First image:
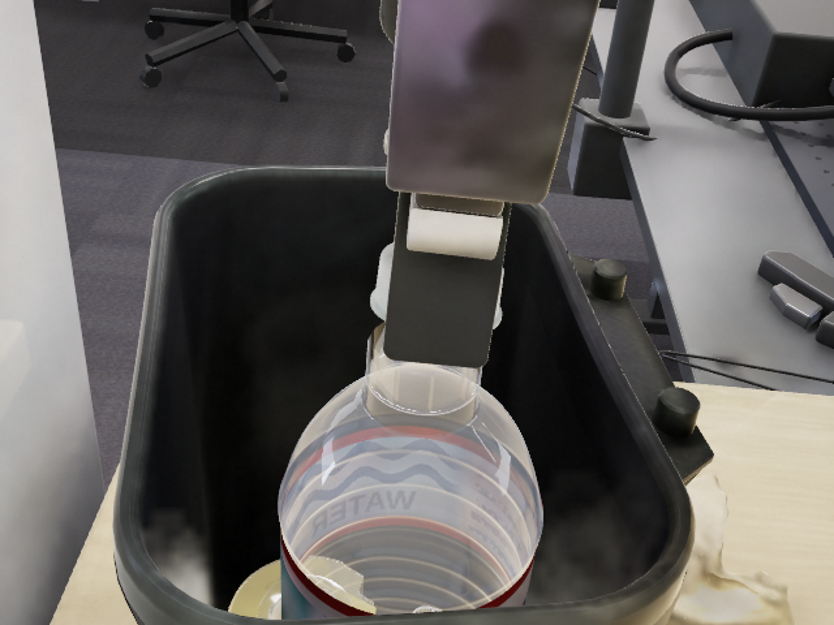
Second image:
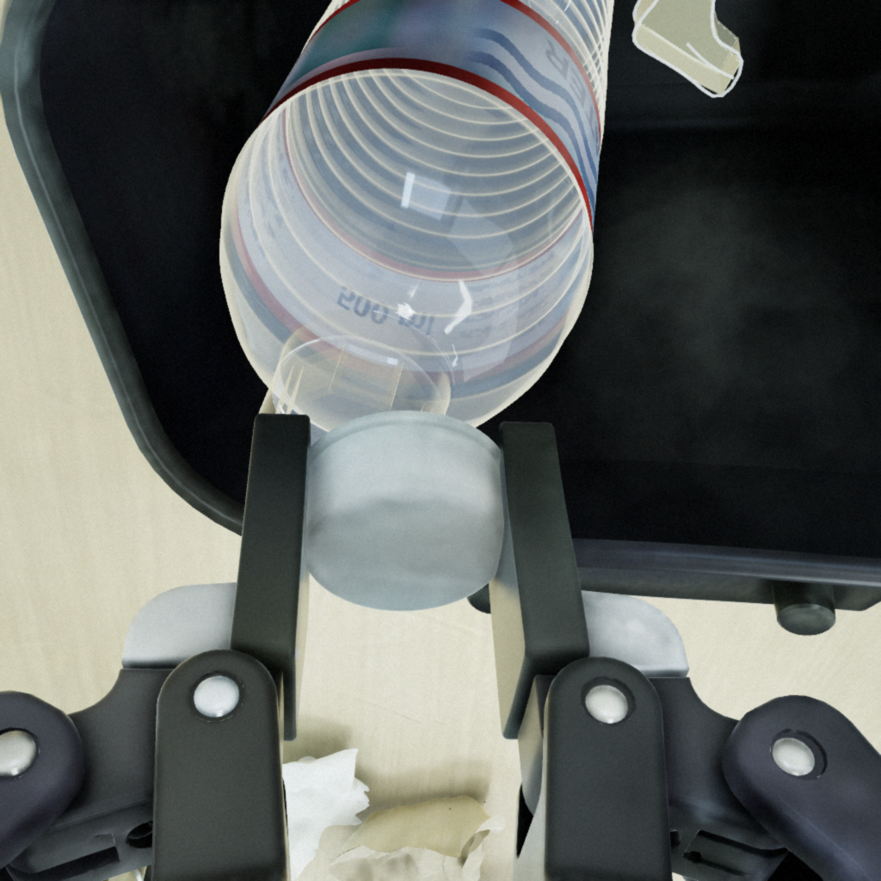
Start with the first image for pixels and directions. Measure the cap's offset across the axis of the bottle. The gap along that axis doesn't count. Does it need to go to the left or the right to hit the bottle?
left
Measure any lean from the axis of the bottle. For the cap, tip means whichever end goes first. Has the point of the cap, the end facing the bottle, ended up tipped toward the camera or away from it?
Toward the camera
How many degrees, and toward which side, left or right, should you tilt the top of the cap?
2 degrees, left
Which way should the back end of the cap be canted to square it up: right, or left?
It should be canted left.
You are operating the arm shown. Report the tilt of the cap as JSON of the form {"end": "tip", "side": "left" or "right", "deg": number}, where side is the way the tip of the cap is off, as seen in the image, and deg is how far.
{"end": "tip", "side": "left", "deg": 2}
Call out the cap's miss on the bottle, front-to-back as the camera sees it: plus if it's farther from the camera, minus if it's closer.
+9 mm
